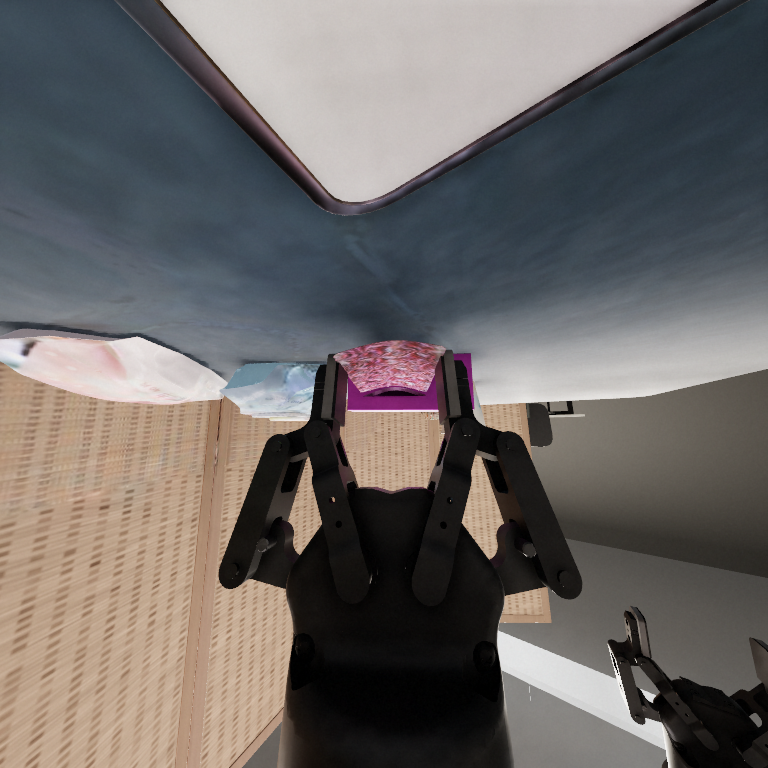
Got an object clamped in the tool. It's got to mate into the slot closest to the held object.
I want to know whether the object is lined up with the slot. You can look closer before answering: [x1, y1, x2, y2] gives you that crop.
[340, 300, 440, 400]
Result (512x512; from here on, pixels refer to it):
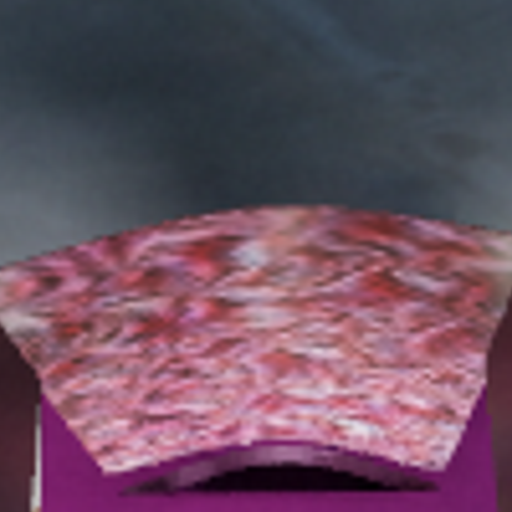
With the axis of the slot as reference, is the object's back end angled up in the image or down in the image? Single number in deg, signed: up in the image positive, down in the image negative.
6
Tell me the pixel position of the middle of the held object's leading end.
[274, 455]
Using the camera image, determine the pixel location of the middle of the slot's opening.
[278, 469]
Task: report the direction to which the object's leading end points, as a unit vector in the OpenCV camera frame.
[0.07, 0.26, 0.96]
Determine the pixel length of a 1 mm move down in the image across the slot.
5.4
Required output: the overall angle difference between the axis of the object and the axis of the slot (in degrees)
6°
